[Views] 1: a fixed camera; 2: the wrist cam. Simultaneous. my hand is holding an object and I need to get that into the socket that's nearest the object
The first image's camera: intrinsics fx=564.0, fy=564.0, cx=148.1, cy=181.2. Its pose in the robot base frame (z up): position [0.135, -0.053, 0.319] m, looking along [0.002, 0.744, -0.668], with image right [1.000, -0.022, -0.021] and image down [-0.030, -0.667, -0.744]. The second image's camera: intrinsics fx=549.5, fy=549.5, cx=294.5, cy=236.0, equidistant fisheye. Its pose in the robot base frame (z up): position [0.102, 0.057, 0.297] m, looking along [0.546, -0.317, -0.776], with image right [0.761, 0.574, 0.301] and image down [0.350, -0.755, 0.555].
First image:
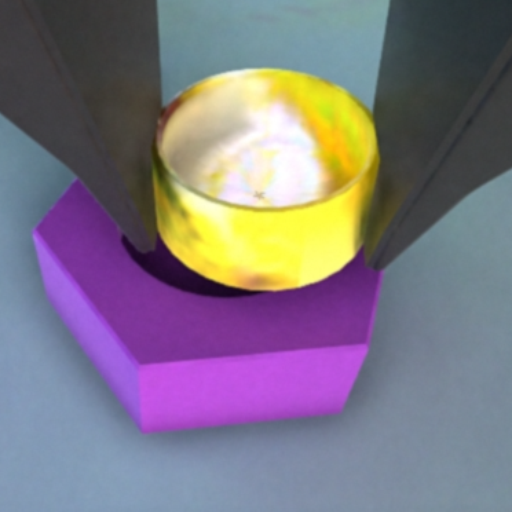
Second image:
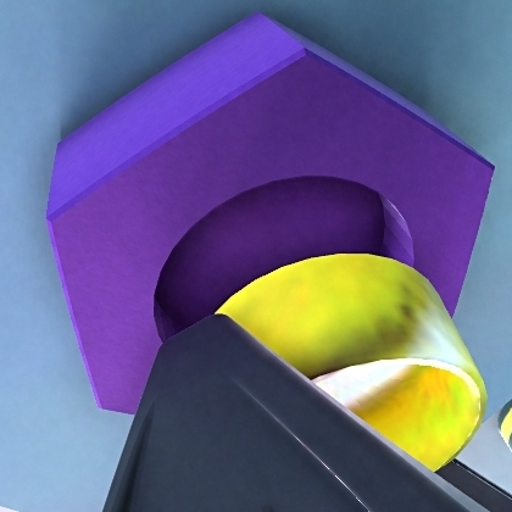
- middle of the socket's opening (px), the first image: [217, 214]
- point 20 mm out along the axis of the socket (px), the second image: [339, 401]
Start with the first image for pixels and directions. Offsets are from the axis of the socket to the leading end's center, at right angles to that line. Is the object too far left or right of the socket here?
right
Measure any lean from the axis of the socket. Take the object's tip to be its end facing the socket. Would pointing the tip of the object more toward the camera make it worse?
No
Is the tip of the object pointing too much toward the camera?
No
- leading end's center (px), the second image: [321, 354]
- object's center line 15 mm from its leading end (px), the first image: [261, 144]
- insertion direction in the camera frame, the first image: [0.02, 0.74, 0.67]
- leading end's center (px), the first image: [258, 206]
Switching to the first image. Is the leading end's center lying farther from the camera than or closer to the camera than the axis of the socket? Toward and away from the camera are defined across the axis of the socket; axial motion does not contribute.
closer
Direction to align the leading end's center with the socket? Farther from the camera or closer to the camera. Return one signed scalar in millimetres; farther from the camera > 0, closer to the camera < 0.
+2.4
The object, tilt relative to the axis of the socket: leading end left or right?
right
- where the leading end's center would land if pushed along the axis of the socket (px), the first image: [255, 227]
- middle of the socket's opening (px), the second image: [290, 297]
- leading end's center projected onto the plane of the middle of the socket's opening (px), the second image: [308, 327]
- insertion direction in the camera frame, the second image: [-0.30, -0.55, 0.78]
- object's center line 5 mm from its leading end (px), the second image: [330, 379]
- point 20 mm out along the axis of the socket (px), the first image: [224, 132]
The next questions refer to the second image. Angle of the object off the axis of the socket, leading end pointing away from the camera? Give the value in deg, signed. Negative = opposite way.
+2
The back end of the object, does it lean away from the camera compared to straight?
No
